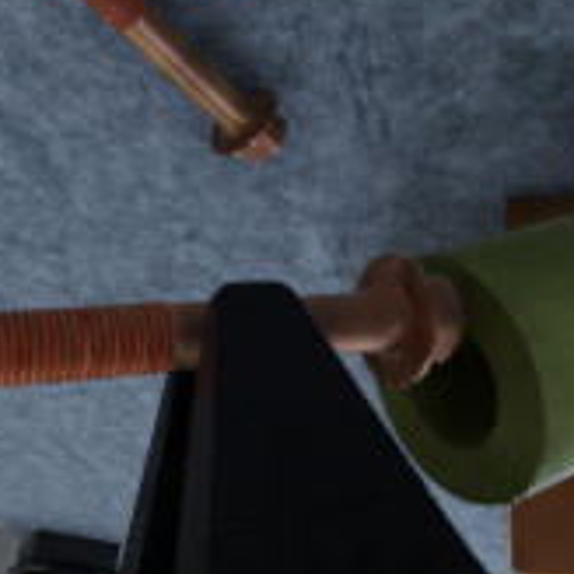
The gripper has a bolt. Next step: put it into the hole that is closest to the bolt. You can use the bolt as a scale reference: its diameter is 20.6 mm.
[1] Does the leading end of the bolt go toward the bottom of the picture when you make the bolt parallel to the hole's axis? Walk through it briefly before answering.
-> Leading end at [436, 316]
50 mm back along its center line: [134, 339]
If it were straight, that would be at [145, 410]
The difference has a component of 70.2 px toward the top of the picture
At about 7.71 px/mm, that's 70.2 / 7.71 = 9.1 mm
Its rear end leans asin(9.1 / 50) = 10° that way, so its leading end points toward the bottom of the picture
Answer: No
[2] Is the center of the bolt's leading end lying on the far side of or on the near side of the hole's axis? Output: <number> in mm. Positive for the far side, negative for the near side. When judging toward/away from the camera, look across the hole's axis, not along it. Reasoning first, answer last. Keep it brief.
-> Leading end at [436, 316], hole at [448, 382]
Gap along the axis ≈ 4.1 mm
Pushed straight in, it lands at [455, 310]
Its miss has a component of 31.9 px to the near side
Scale that way ≈ 3.82 px/mm
Offset = 31.9 / 3.82 = 8.4 mm
Answer: -8.4
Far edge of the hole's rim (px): [410, 393]
